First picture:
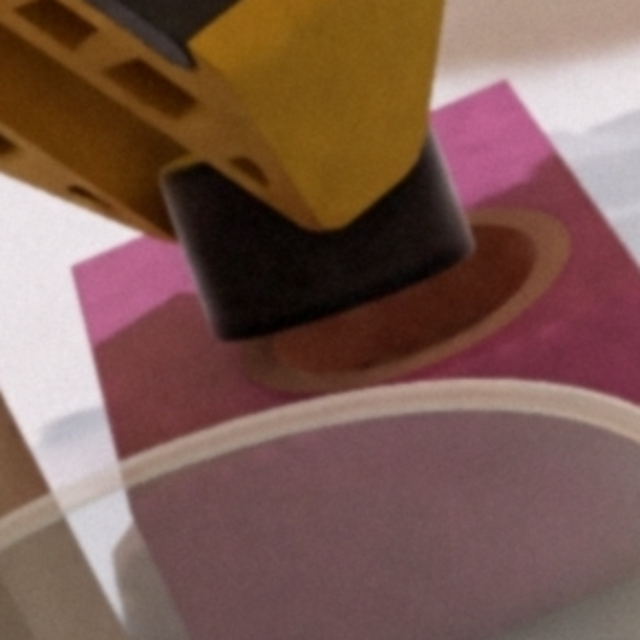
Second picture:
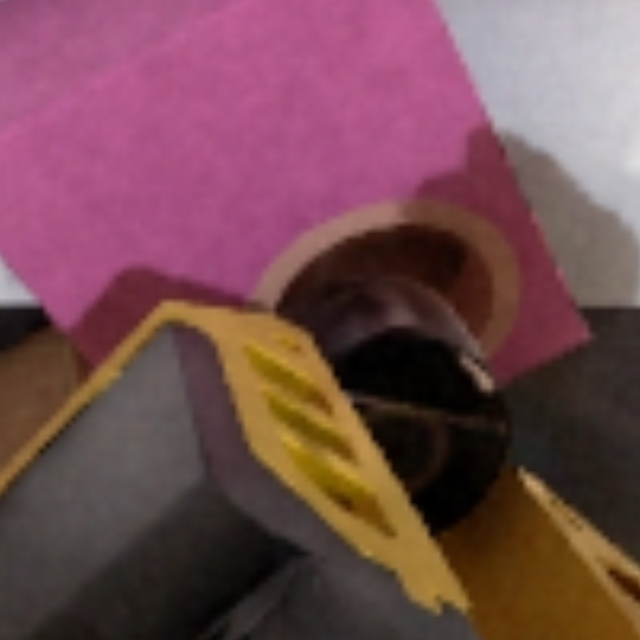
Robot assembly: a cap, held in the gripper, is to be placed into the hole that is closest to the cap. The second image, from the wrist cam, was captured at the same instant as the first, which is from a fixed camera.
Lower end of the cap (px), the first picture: [344, 293]
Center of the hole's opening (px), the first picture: [404, 297]
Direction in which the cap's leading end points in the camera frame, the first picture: [0.33, 0.92, 0.19]
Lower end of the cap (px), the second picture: [361, 375]
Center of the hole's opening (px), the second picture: [382, 318]
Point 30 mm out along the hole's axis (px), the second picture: [452, 480]
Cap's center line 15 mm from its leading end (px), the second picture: [386, 430]
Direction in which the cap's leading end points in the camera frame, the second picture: [-0.13, -0.38, 0.91]
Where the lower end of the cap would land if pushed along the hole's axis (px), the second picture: [353, 352]
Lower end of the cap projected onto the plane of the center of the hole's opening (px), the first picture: [359, 328]

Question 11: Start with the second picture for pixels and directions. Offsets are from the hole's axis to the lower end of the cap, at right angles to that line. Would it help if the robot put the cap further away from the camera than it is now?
No

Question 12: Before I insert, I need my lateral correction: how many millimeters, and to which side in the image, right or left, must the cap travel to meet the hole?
5.6 mm, right

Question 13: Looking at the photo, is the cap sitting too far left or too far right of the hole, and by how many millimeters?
Too far left, 5.6 mm

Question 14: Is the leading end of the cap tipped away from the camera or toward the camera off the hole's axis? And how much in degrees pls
Away, 16 degrees

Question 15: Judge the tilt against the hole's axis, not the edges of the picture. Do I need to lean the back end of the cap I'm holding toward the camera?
No.
